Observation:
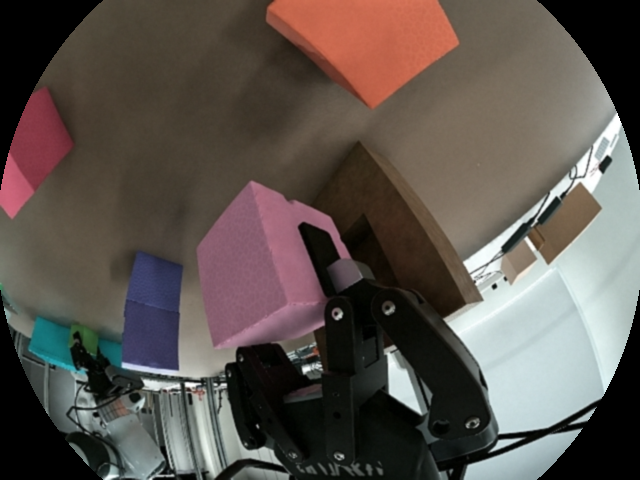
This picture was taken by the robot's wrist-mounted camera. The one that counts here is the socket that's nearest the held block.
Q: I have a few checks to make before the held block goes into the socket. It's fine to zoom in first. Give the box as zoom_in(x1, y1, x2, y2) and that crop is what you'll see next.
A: zoom_in(240, 130, 530, 420)
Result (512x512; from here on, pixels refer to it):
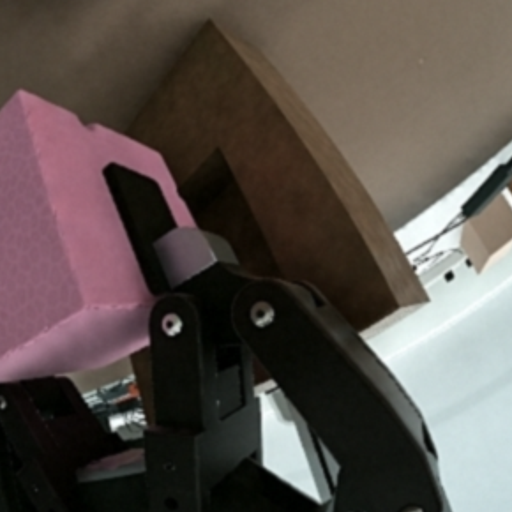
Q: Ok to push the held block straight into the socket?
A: No. Swing the held block's back end 19.2° further from the camera, pivoting on its leading end. Move the held block 4.4 mm toward the top of the picture and 11.8 mm nearer to the camera. Then slide it straight in.
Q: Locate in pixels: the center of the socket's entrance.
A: x=195, y=258
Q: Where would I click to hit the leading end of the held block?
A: x=130, y=263
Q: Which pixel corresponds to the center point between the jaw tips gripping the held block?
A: x=59, y=224
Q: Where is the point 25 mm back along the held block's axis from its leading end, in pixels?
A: x=83, y=260
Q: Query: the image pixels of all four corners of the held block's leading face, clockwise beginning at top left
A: x=57, y=235, x=160, y=151, x=235, y=300, x=103, y=367
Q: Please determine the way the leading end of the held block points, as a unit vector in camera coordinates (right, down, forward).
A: [0.58, 0.18, 0.79]
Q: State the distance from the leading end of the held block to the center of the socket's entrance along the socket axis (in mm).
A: 20.6
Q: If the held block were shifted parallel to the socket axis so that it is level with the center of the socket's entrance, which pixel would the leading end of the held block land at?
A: x=174, y=267
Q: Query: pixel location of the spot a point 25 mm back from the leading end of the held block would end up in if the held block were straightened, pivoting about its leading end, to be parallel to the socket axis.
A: x=68, y=257
